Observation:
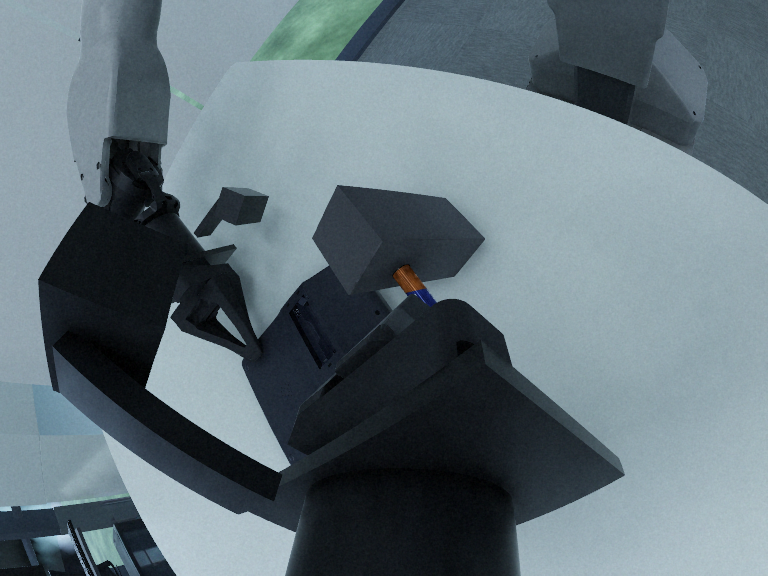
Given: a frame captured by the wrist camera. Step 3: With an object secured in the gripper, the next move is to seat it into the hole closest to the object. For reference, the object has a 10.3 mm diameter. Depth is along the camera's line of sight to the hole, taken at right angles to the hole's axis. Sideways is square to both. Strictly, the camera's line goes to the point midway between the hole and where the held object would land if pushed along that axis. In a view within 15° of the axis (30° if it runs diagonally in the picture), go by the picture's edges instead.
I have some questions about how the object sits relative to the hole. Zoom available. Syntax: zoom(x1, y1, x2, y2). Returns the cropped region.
zoom(350, 240, 450, 340)
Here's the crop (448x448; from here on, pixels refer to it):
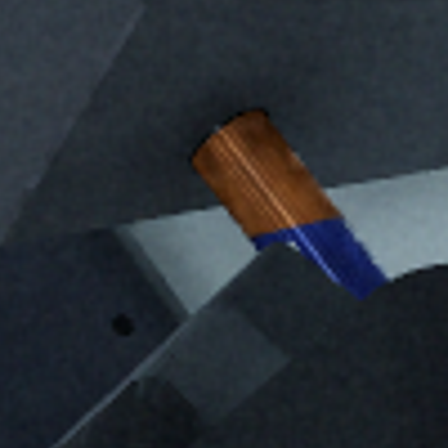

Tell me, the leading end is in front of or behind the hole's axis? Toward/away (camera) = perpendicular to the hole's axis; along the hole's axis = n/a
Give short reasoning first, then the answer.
Leading end at (220,129), hole at (229,142)
Gap along the axis ≈ 0.5 mm
Pushed straight in, it lands at (218,126)
Its miss has a component of 19.3 px toward the viewer
Scale that way ≈ 3.64 px/mm
Offset = 19.3 / 3.64 = 5.3 mm
So: In front

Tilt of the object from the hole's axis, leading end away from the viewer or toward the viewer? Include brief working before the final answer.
If it were straight, the object would be seen about 64° from end-on
It's seen about 75° from end-on
Its back end leans 75 - 64 = 11° away from the viewer, so its leading end points toward the viewer
So: Toward

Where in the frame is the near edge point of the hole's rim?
(216,125)

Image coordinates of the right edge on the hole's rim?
(267,112)

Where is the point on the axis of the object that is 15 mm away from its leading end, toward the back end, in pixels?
(298,230)

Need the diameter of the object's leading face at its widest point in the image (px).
88

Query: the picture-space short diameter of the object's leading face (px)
23

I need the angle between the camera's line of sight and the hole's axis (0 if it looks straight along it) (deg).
65
